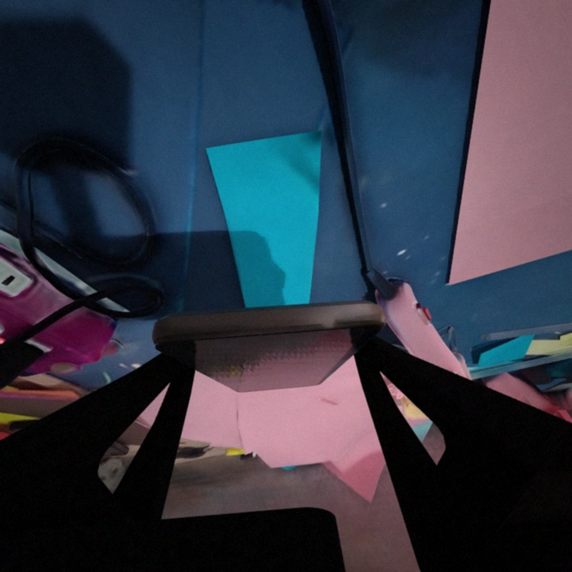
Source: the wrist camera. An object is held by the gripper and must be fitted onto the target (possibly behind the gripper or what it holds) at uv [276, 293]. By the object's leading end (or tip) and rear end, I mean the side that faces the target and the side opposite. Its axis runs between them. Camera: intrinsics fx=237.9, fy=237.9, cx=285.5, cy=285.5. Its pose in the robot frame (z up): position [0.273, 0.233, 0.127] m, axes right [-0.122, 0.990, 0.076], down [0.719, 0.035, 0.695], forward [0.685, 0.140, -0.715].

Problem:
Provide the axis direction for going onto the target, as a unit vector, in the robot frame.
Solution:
[0.00, 0.00, -1.00]
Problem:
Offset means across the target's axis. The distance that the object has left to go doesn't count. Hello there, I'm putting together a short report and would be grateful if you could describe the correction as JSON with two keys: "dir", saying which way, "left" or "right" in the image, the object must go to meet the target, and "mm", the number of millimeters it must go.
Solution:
{"dir": "right", "mm": 3}
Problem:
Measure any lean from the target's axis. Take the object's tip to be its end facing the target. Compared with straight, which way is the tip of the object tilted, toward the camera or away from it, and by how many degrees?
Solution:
Toward the camera, 17°
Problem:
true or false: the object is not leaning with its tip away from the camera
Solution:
true
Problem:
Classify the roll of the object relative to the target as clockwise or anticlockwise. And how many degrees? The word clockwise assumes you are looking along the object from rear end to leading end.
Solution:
Clockwise, 1°
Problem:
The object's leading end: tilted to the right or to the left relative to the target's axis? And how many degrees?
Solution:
Left, 1°
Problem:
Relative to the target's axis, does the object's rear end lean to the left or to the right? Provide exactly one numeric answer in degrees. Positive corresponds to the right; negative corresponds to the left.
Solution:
+1
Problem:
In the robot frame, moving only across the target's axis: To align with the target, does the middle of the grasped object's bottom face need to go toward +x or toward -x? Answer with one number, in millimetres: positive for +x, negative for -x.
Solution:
-9
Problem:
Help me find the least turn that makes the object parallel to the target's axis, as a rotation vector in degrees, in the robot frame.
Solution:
[3, -17, 0]
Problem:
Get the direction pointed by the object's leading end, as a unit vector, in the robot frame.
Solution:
[-0.28, -0.05, -0.96]
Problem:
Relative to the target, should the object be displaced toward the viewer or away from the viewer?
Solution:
Toward the viewer
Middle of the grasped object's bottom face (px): [276, 360]
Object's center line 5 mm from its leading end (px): [277, 368]
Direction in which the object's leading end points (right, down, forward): [-0.09, -0.87, 0.48]
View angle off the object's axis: 78°
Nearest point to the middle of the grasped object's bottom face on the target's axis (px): [280, 352]
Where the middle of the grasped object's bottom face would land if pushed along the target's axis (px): [273, 301]
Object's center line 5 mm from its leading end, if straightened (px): [277, 367]
